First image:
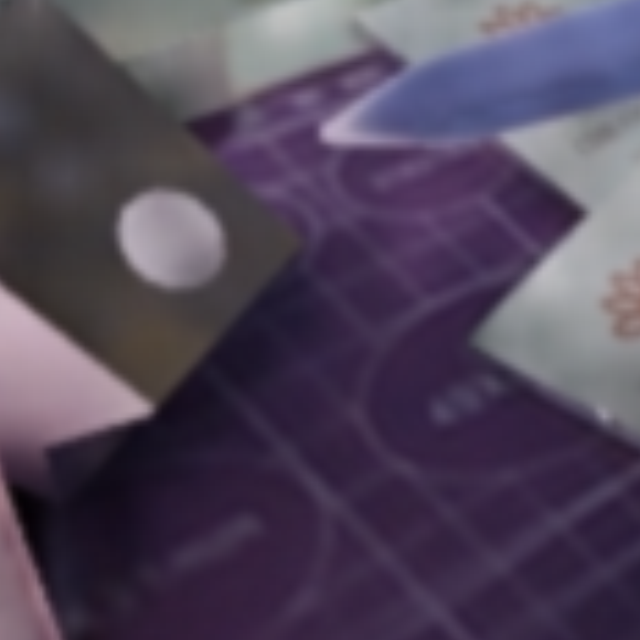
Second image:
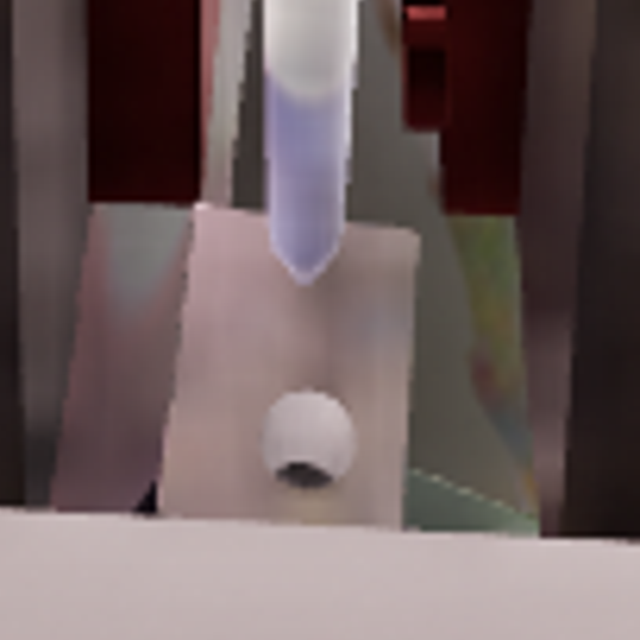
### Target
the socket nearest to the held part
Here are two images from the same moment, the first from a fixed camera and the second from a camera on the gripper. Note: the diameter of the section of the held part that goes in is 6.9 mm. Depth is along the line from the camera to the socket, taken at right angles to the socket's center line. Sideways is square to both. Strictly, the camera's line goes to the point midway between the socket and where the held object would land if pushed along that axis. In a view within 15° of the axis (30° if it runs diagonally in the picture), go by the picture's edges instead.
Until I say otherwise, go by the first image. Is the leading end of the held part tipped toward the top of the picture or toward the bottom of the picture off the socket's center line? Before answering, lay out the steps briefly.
Leading end at (328, 134)
30 mm back along its center line: (585, 60)
If it were straight, that would be at (559, 18)
The difference has a component of 49.2 px toward the bottom of the picture
At about 14.83 px/mm, that's 49.2 / 14.83 = 3.3 mm
Its back end leans asin(3.3 / 30) = 6° that way, so its leading end points toward the top of the picture
Final answer: Up
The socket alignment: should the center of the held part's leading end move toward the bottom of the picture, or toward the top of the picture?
Down
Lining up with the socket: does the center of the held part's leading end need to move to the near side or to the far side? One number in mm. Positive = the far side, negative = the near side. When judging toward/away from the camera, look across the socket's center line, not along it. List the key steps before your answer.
The first image: leading end at (328, 134), socket at (173, 239)
The second image: leading end at (303, 277), socket at (307, 439)
Let g be the gap along the axis, d the offset away from the first image's camera, and s the offset downward in the first image
s ≈ -2.3 mm
In the first image it looks 14.8 mm out along the axis: 0.49 g + 0.87 d + 0.01 s = 14.8
In the second image it looks -1.8 mm across the axis (right is positive): 0.96 d - 0.27 s = -1.8
Solving: g = 34.7 mm, d = -2.5 mm
Final answer: 2.5
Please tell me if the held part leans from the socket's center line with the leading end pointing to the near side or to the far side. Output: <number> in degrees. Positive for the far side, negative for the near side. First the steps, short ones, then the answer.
If it were straight, the held part would be seen about 36° from end-on
It's seen about 38° from end-on
Its back end leans 38 - 36 = 2° to the far side, so its leading end points to the near side
Final answer: -2
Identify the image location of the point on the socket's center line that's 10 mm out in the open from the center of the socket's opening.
(222, 216)
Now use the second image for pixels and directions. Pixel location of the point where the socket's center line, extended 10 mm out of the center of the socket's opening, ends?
(310, 404)
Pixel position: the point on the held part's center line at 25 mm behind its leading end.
(306, 192)
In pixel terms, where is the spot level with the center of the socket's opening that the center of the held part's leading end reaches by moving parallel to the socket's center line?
(293, 410)
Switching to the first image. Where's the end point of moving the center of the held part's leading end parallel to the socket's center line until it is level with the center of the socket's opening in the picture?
(138, 229)
